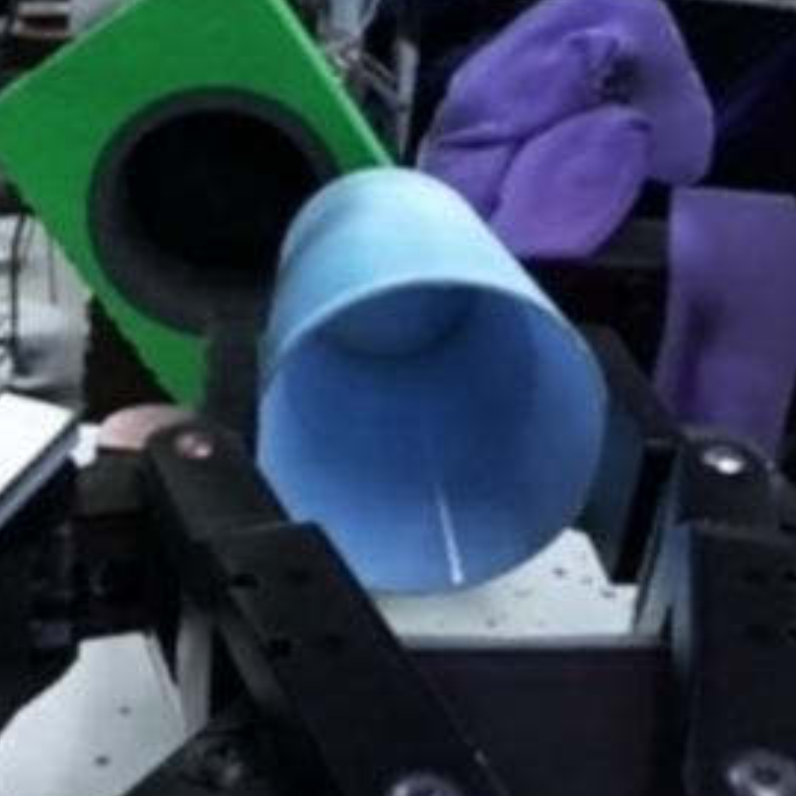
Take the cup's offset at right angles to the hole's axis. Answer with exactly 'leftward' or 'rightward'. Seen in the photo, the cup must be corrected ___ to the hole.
leftward
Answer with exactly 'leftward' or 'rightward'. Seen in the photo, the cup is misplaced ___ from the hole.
rightward
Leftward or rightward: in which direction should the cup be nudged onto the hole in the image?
Leftward
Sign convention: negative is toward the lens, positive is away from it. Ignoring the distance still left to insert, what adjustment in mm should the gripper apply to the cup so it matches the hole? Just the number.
-3
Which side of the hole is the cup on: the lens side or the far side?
the far side
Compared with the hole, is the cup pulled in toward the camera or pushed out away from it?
Pushed out
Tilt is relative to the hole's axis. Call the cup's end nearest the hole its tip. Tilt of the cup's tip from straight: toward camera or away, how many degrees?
Toward, 2.6°
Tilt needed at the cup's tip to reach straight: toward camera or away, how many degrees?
Away, 2.6°
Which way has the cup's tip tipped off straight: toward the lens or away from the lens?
Toward the lens, by 2.6°.
